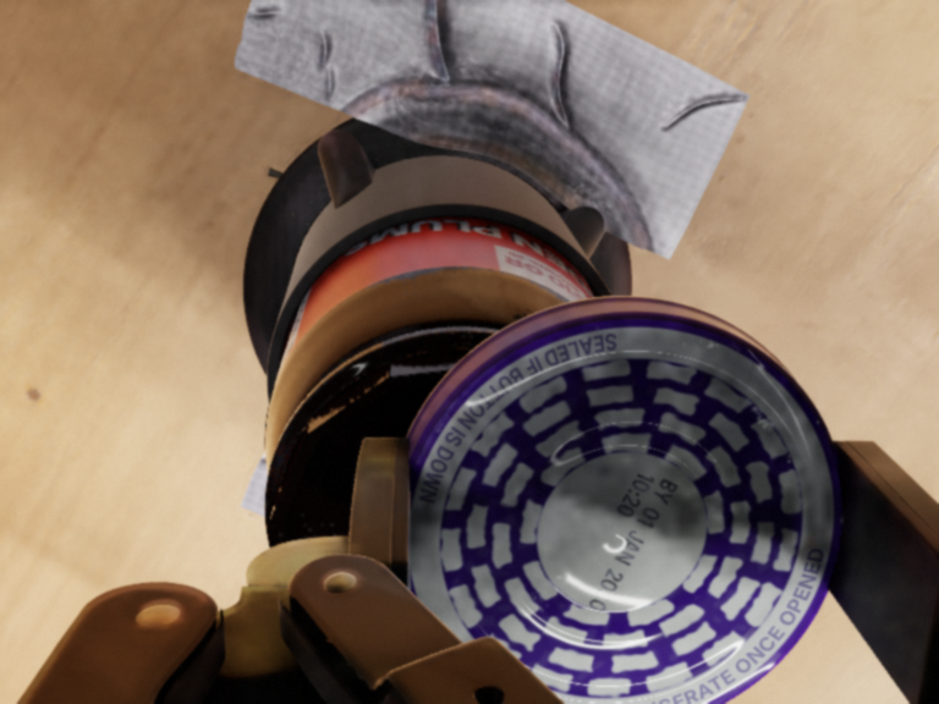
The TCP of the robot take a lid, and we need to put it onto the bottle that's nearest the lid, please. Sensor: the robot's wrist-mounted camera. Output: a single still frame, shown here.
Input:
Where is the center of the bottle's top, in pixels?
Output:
(462, 542)
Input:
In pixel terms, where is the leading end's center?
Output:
(612, 512)
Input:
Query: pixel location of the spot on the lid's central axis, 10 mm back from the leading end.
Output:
(625, 539)
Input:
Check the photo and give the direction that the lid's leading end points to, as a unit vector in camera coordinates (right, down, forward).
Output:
[-0.06, -0.25, 0.97]
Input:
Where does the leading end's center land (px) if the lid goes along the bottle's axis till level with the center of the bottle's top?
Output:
(605, 493)
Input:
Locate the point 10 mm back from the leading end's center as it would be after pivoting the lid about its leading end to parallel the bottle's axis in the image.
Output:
(624, 545)
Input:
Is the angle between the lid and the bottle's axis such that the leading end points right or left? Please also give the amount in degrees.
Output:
2 degrees left
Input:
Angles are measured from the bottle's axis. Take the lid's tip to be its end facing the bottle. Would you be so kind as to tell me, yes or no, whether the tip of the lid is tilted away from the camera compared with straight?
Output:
Yes
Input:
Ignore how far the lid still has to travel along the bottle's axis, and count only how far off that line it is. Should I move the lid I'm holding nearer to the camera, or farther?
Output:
I should move it farther.
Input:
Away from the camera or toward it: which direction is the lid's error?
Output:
Toward the camera.
